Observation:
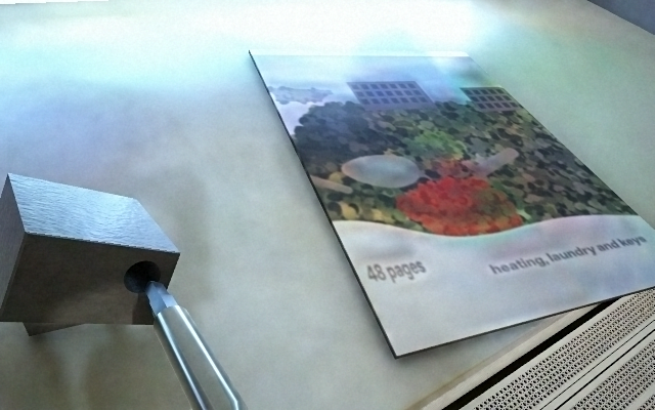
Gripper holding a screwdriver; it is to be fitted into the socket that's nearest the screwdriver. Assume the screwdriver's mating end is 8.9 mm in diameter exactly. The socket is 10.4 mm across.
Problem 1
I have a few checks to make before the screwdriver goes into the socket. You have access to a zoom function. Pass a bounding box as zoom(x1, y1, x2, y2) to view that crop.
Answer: zoom(100, 240, 220, 360)
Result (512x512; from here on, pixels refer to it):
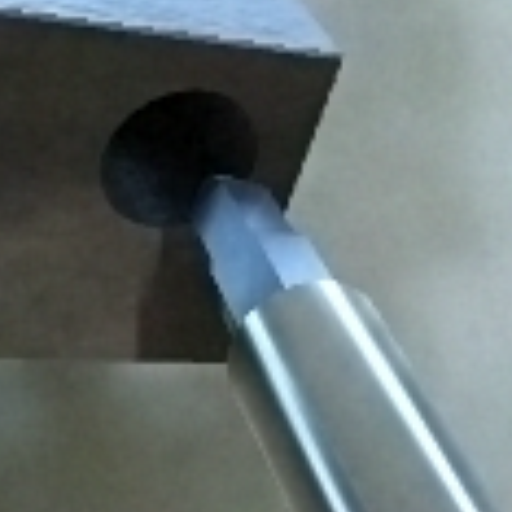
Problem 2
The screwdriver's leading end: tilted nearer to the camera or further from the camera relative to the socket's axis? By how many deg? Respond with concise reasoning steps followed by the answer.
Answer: If it were straight, the screwdriver would be seen about 35° from end-on
It's seen about 30° from end-on
Its rear end leans 35 - 30 = 5° nearer to the camera, so its leading end points further from the camera
Answer: 5 degrees further
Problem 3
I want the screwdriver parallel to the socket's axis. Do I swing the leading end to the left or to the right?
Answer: Left
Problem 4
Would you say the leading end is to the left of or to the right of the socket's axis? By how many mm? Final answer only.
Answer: 0.9 mm right
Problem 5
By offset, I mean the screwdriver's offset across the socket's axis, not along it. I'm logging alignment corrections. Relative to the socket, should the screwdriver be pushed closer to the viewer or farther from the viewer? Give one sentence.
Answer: It should be pushed closer to the viewer.
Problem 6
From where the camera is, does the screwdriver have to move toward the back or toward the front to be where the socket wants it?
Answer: front
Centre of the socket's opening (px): (180, 159)
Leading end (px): (215, 186)
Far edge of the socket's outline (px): (214, 212)
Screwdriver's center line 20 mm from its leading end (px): (296, 335)
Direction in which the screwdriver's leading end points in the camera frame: [-0.54, -0.31, 0.78]
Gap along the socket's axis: 2.4 mm
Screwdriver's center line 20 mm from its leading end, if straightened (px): (319, 348)
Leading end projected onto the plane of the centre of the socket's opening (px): (204, 169)
